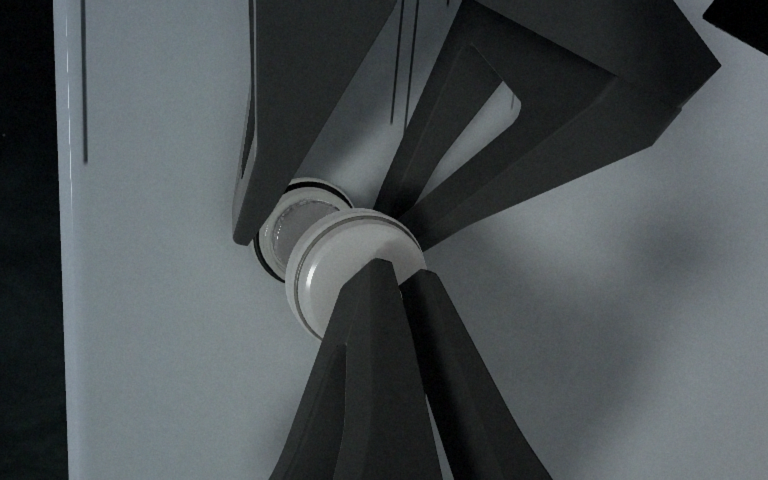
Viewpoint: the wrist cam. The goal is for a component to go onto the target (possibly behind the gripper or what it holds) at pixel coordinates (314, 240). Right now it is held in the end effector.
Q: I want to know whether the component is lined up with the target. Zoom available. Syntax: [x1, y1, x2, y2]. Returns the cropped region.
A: [200, 150, 420, 370]
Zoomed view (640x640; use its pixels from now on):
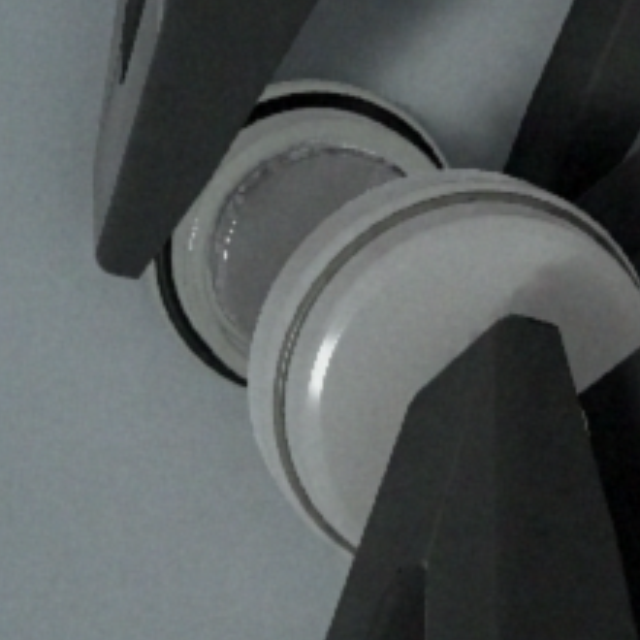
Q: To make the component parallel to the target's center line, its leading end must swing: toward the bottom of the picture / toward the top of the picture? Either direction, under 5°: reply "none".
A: none
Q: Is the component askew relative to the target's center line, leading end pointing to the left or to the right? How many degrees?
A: right, 1.3°
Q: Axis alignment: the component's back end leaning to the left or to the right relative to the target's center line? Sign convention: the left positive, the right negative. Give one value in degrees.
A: 1.3
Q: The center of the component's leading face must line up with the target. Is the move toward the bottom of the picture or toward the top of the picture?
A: up
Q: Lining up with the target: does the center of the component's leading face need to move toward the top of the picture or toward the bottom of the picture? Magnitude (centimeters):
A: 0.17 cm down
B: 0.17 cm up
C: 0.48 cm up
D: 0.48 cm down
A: B
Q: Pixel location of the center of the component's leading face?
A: (445, 366)
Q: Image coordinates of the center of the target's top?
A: (333, 262)
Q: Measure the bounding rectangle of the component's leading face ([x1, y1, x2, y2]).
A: [245, 167, 629, 554]
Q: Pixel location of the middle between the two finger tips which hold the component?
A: (548, 366)
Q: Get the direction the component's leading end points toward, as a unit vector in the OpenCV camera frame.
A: [-0.36, -0.22, 0.91]
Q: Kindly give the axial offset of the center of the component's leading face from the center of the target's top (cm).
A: 2.59 cm
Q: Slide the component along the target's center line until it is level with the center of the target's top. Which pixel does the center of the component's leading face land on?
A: (345, 279)
